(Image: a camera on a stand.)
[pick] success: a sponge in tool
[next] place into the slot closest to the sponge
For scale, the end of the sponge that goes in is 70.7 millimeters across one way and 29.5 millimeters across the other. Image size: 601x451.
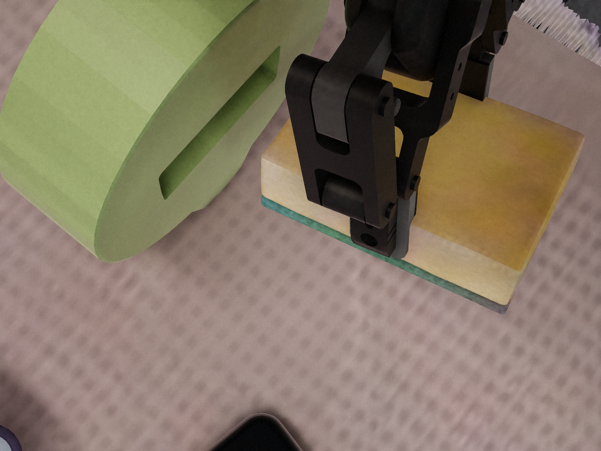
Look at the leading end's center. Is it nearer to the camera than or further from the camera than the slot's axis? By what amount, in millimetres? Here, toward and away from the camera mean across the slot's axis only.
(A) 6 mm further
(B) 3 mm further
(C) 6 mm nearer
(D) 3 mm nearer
A

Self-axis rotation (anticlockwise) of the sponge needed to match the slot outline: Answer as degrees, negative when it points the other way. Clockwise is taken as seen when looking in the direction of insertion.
15

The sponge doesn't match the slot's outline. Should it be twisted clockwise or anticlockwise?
anticlockwise

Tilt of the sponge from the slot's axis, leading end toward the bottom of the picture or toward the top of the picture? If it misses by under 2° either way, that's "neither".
down

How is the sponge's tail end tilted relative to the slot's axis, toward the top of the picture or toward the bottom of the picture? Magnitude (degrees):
14° up

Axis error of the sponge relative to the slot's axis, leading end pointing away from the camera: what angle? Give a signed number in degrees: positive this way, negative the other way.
10

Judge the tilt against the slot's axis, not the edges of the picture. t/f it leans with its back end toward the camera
true

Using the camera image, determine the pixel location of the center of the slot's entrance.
[221, 123]

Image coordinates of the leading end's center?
[303, 121]

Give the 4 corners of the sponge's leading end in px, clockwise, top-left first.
[345, 40], [342, 92], [258, 205], [256, 156]

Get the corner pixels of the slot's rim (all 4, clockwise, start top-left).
[281, 42], [276, 76], [164, 201], [157, 177]

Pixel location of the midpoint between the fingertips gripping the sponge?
[419, 177]

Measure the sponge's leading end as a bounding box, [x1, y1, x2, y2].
[256, 40, 345, 205]

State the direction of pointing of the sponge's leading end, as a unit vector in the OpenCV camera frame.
[-0.87, -0.40, 0.28]

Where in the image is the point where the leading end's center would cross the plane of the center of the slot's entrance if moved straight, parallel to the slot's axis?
[255, 84]

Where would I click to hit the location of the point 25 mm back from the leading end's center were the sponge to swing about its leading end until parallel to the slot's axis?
[353, 160]

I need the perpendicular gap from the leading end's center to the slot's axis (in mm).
21
